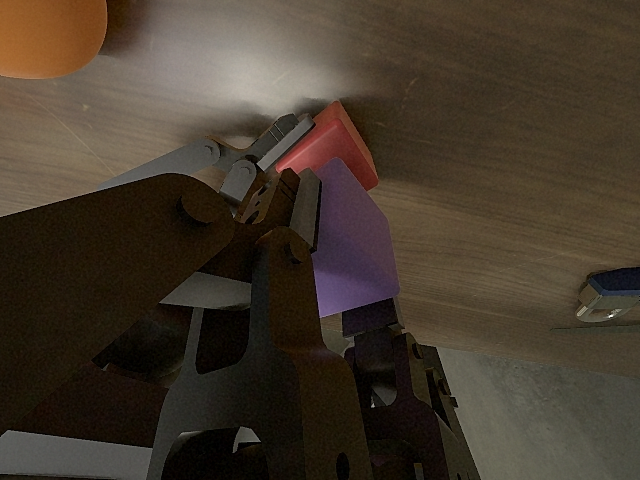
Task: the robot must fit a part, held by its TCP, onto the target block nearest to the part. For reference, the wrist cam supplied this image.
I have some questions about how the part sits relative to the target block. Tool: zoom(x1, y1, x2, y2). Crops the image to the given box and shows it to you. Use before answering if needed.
zoom(210, 50, 460, 300)
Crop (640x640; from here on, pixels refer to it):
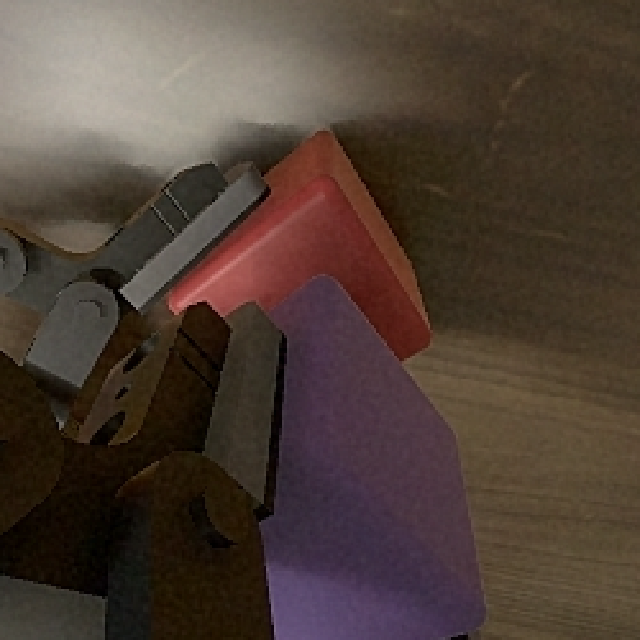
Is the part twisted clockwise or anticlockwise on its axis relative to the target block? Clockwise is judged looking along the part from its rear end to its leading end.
anticlockwise
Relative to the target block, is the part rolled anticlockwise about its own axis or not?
yes
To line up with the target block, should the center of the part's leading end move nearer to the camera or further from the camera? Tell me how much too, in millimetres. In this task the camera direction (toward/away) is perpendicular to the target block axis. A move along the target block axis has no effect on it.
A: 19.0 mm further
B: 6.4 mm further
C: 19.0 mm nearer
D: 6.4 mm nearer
D
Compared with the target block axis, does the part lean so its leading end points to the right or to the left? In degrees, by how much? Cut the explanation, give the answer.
2.7° right
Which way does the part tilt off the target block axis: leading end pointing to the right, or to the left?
right
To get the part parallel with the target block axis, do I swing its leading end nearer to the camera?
no
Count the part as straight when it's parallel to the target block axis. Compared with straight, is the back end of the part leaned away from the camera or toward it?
Away from the camera
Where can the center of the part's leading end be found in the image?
(304,413)
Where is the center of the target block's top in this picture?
(302,325)
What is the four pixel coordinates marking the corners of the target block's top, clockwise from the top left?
(164,306), (326,175), (436,344), (284,434)
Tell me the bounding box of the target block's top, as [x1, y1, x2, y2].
[164, 175, 436, 434]
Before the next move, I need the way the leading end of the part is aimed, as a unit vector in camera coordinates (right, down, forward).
[0.09, -0.71, 0.69]
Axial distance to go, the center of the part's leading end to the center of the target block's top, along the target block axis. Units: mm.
22.3 mm
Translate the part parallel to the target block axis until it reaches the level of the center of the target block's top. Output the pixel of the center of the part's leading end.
(306,353)
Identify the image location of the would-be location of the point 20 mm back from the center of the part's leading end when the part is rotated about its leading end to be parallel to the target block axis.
(302,486)
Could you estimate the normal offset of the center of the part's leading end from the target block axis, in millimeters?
6.5
